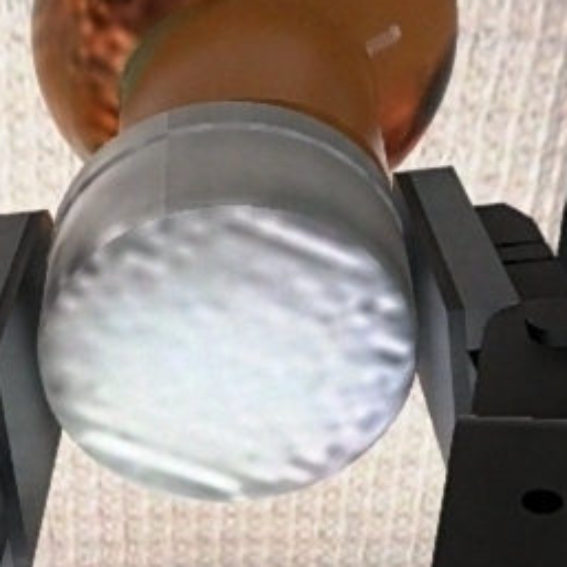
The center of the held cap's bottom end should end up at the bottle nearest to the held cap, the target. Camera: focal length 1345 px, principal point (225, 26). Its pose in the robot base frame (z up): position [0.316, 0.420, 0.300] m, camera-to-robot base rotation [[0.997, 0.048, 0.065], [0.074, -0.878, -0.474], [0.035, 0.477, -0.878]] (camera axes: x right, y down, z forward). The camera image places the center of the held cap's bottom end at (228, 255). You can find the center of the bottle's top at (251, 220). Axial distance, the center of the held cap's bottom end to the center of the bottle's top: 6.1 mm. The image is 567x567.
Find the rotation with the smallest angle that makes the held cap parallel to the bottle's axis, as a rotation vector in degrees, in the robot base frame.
[3, 0, 0]
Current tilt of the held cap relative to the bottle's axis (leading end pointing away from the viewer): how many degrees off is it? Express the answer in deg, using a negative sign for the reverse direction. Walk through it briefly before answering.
Leading end at (228, 255)
10 mm back along its center line: (231, 309)
If it were straight, that would be at (231, 312)
The difference has a component of 3.5 px toward the viewer
At about 7.15 px/mm, that's 3.5 / 7.15 = 0.5 mm
Its back end leans asin(0.5 / 10) = 3° that way, so its leading end points away from the viewer
=> +3
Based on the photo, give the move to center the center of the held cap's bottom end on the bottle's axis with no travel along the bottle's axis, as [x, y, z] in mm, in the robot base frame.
[3.0, 0.5, 0.0]
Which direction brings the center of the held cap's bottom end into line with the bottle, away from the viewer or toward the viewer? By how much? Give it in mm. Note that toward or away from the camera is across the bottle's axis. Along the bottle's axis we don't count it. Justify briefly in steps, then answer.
Leading end at (228, 255), bottle at (251, 220)
Gap along the axis ≈ 6.1 mm
Pushed straight on, it lands at (226, 222)
Its miss has a component of 0.9 px away from the viewer
Scale that way ≈ 6.78 px/mm
Offset = 0.9 / 6.78 = 0.1 mm
=> toward, 0.1 mm
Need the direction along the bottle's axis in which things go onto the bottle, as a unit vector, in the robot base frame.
[0.00, 0.00, -1.00]
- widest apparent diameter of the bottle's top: 287 px
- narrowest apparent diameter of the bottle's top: 231 px
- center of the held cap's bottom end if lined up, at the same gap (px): (254, 252)
